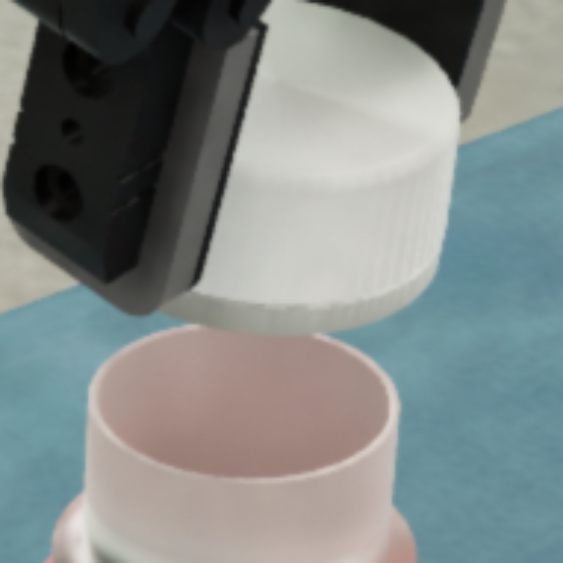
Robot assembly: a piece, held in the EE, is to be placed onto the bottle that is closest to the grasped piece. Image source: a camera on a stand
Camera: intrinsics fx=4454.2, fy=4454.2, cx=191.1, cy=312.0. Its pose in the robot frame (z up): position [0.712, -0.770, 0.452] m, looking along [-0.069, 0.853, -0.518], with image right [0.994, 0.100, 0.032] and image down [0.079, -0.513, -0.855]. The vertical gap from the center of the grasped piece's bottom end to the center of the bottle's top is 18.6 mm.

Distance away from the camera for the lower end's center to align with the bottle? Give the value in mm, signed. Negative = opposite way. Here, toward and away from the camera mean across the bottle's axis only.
-4.4
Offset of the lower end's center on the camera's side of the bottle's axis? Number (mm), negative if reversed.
-4.4
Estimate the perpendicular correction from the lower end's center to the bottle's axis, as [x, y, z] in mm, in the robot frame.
[0.1, -4.4, 0.0]
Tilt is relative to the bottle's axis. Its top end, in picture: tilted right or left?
right
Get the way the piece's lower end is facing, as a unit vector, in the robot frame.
[-0.07, 0.04, -1.00]
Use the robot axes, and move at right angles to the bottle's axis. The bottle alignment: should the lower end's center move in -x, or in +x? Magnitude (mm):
+x, 0.1 mm
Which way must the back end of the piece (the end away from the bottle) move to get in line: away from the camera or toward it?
Away from the camera
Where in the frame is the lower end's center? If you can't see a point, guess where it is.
[253, 233]
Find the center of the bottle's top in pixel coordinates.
[244, 398]
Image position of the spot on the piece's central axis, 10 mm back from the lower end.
[263, 156]
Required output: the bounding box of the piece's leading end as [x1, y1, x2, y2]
[66, 137, 438, 337]
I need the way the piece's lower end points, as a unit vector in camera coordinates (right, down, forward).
[-0.10, 0.83, 0.55]
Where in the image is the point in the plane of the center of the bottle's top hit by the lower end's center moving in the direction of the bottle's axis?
[246, 377]
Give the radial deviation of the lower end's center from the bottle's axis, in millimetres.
4.4 mm
